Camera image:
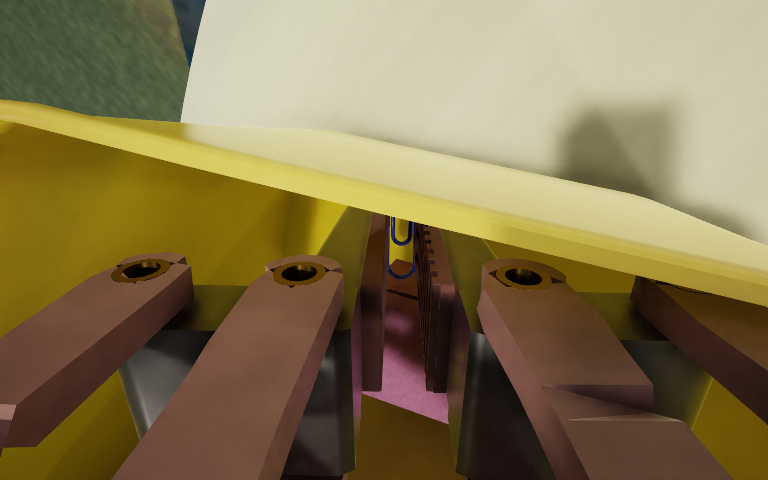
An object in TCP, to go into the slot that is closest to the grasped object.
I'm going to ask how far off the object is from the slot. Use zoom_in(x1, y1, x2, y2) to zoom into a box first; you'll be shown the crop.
zoom_in(330, 210, 460, 340)
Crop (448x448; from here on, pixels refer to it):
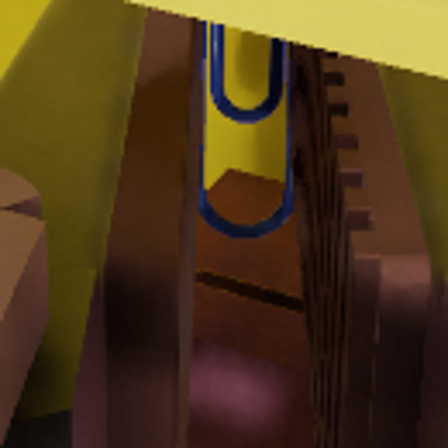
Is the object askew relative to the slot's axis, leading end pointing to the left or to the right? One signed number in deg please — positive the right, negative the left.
10
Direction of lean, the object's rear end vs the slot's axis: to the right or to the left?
Left
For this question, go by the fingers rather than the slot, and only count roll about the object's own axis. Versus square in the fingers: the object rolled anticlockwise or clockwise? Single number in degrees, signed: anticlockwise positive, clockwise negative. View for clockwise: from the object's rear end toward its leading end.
-4
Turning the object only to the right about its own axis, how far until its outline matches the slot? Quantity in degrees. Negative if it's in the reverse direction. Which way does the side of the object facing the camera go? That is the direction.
-11
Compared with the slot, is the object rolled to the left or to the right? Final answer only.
Right
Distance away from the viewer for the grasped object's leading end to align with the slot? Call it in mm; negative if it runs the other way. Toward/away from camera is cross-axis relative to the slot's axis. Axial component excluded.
0
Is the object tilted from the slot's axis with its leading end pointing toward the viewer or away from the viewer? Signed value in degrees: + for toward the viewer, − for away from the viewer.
11
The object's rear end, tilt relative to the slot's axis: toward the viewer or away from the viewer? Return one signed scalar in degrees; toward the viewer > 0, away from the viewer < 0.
-11
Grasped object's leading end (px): (243, 238)
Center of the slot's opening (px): (254, 292)
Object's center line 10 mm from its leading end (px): (245, 116)
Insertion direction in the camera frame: [-0.17, 0.94, 0.29]
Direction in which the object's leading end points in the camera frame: [-0.01, 0.99, 0.10]
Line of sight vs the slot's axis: 66°
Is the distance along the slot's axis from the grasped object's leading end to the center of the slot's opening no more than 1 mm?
No
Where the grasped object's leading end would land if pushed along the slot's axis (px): (233, 289)
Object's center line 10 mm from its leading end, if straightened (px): (267, 124)
